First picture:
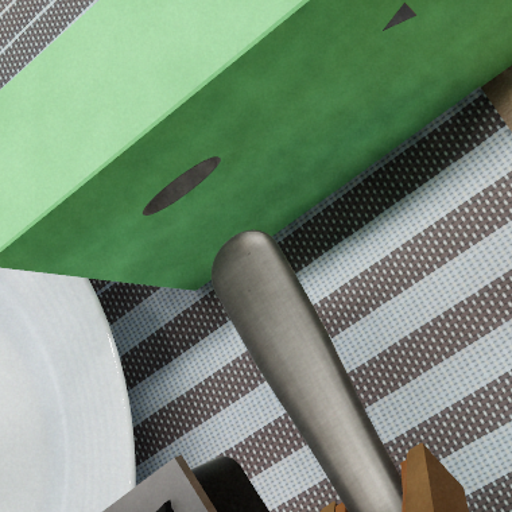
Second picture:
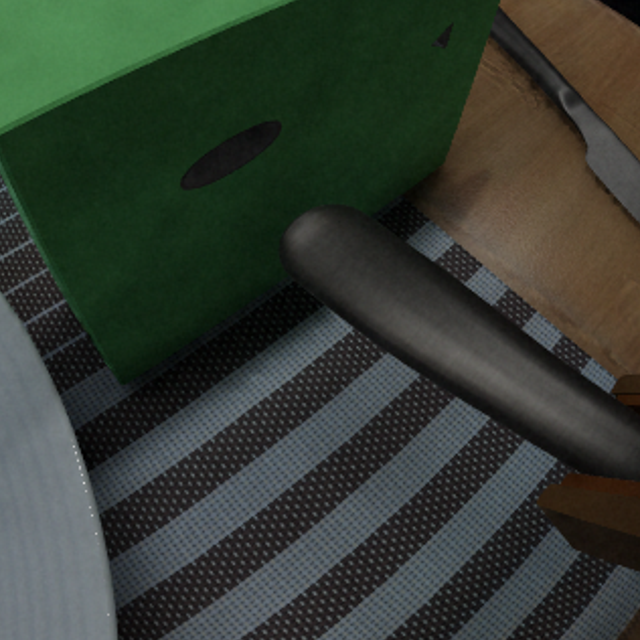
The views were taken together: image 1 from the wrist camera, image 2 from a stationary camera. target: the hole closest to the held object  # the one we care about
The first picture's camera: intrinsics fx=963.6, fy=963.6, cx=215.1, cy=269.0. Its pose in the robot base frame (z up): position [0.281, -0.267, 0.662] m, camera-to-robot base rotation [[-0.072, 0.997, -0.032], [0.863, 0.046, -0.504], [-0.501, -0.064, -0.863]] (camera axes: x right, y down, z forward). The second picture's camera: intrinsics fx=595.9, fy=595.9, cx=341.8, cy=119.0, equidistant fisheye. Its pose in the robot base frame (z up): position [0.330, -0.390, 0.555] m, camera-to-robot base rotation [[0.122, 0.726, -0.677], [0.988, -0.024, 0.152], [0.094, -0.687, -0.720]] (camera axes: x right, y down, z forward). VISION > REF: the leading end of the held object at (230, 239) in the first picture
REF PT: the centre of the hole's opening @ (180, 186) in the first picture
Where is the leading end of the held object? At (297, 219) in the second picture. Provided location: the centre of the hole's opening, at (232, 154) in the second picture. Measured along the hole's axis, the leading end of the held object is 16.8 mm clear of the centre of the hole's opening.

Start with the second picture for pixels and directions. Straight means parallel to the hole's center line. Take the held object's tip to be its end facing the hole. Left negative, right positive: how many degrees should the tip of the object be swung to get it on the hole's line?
6°

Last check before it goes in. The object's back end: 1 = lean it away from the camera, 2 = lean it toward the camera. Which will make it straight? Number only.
1

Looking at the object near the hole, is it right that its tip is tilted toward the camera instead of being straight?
No

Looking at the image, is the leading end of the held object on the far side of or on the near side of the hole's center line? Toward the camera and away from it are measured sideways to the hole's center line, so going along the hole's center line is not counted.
far side

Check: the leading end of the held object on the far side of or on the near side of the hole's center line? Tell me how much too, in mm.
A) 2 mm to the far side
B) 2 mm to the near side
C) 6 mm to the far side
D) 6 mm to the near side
C

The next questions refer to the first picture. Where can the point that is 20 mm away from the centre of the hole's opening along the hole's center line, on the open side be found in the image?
(217, 255)

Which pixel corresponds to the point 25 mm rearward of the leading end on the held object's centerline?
(277, 324)

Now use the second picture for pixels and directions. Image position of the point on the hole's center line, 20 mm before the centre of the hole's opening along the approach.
(298, 222)

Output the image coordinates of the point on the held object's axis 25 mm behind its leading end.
(397, 296)

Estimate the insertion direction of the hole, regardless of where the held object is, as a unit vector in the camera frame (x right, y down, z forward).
[-0.68, -0.58, 0.46]

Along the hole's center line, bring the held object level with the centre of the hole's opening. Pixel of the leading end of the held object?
(244, 165)

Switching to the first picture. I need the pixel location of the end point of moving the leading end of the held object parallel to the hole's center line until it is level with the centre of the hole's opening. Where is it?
(200, 183)

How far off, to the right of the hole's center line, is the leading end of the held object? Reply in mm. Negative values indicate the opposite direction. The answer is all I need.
4
